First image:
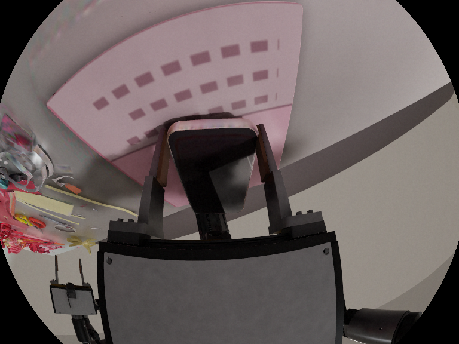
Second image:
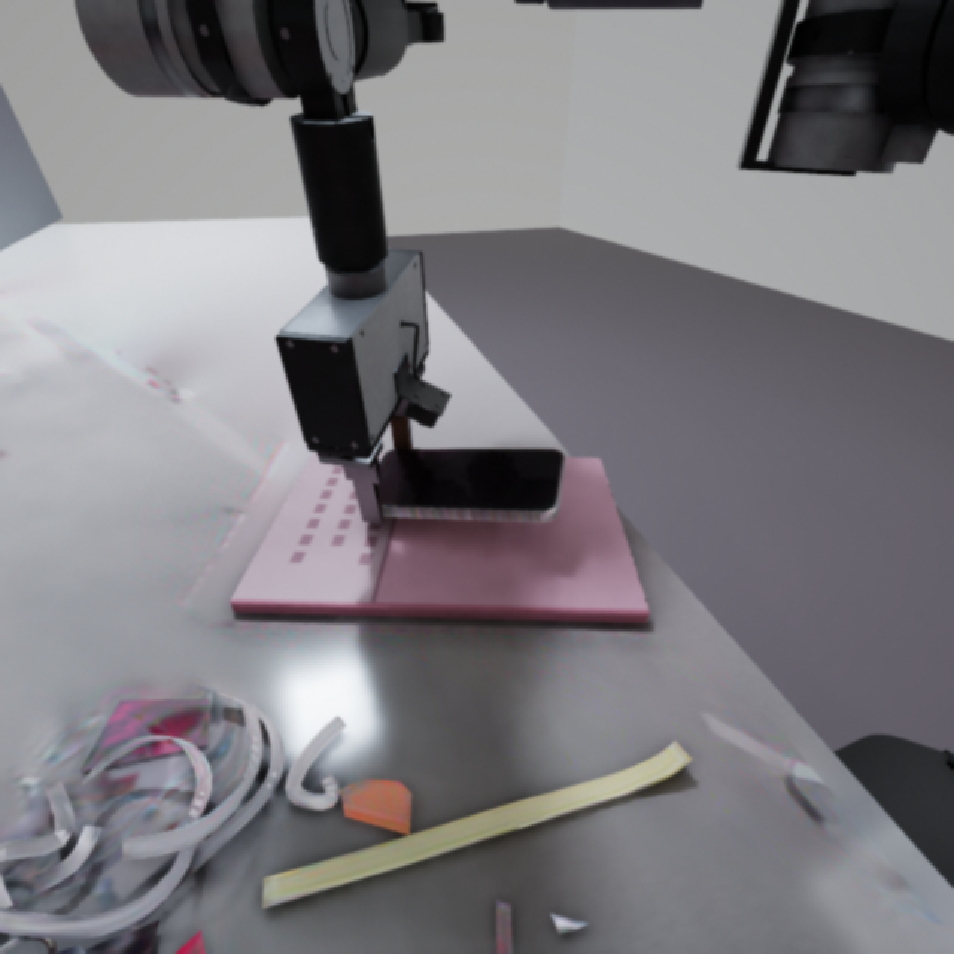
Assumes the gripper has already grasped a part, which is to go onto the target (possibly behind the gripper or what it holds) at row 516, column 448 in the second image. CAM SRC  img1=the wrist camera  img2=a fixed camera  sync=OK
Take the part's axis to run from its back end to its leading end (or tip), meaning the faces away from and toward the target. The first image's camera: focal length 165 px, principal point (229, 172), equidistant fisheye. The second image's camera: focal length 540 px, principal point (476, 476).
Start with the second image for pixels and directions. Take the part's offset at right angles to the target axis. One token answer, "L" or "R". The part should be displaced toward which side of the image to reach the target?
L
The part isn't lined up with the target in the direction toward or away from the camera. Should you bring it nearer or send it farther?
Nearer
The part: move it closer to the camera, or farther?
Closer
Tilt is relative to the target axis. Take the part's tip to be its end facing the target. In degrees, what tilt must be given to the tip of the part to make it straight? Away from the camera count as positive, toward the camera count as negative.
-7.7°
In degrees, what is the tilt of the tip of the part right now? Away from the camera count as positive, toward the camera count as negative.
+7.7°
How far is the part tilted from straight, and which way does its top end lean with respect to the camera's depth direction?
7.7 degrees, top end toward the camera
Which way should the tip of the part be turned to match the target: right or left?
Left
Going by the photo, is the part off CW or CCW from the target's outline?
It's off 11.1° CW.
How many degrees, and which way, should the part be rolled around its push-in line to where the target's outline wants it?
11.1° counterclockwise.
